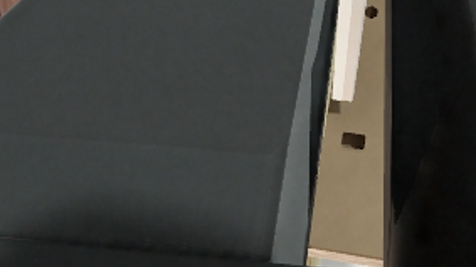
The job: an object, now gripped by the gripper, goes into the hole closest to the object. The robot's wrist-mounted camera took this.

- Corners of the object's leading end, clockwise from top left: (334, 87), (354, 91), (352, 102), (331, 98)
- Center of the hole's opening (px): (353, 140)
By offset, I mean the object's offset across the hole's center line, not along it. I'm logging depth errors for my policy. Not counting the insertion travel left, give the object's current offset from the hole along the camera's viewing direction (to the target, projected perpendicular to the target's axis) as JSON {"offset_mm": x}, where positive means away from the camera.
{"offset_mm": 7.4}
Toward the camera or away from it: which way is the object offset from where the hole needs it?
Away
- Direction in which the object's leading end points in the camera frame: [0.05, 0.41, 0.91]
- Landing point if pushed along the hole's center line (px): (340, 111)
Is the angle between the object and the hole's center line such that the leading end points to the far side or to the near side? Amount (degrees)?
Near side, 3°
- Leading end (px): (343, 95)
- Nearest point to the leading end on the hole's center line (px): (356, 126)
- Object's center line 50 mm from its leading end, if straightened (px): (353, 17)
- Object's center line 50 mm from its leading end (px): (352, 5)
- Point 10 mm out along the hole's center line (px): (355, 130)
